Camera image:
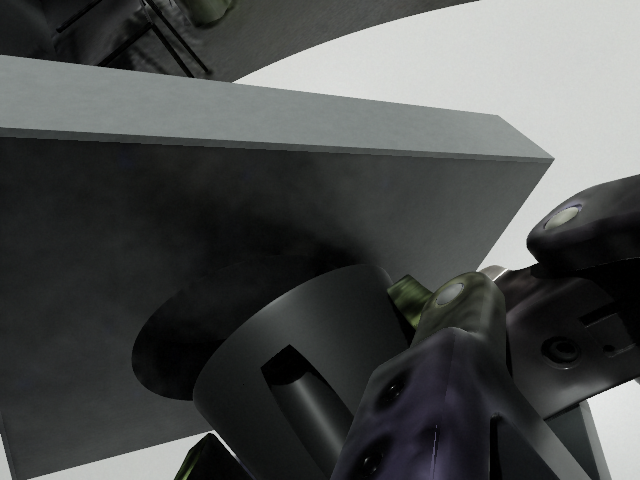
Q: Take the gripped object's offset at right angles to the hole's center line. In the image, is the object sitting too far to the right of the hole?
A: Yes
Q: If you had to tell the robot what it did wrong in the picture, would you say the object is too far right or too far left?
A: I'd say it's too far right.
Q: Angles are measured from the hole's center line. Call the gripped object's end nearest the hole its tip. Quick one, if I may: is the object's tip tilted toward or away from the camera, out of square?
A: Toward
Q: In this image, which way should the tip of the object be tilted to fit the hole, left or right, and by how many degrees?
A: Right, 9 degrees
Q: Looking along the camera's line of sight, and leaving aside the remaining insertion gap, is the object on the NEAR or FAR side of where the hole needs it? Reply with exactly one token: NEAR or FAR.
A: NEAR
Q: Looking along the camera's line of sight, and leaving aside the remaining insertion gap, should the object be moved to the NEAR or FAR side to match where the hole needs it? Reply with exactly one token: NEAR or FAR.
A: FAR
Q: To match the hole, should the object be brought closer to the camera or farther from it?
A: Farther
